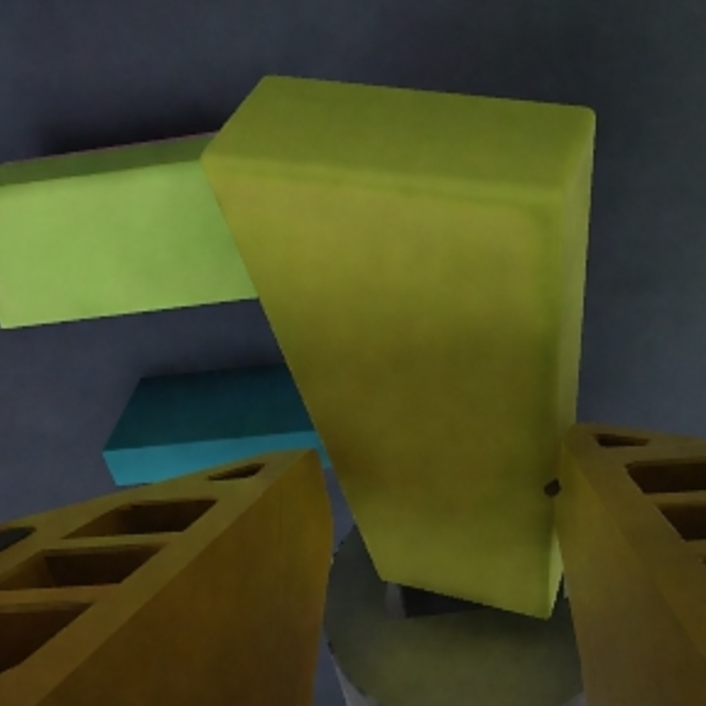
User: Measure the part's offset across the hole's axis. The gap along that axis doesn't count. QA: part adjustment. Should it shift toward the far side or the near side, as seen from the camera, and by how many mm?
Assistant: Far side, 4.4 mm
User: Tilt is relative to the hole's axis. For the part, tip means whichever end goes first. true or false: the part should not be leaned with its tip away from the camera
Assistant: true
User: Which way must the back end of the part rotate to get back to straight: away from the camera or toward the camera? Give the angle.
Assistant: Away from the camera, 18.9°
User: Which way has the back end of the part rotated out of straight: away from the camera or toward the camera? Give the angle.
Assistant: Toward the camera, 18.9°
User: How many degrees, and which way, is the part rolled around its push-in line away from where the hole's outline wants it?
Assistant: 20.3° clockwise.
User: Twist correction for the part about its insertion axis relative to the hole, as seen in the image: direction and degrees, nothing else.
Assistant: counterclockwise 20.3°
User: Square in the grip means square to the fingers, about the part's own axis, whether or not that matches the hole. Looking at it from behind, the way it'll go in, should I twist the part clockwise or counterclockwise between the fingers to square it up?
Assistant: counterclockwise
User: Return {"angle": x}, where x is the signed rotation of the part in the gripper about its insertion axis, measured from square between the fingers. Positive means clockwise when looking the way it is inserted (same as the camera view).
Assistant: {"angle": 18.8}
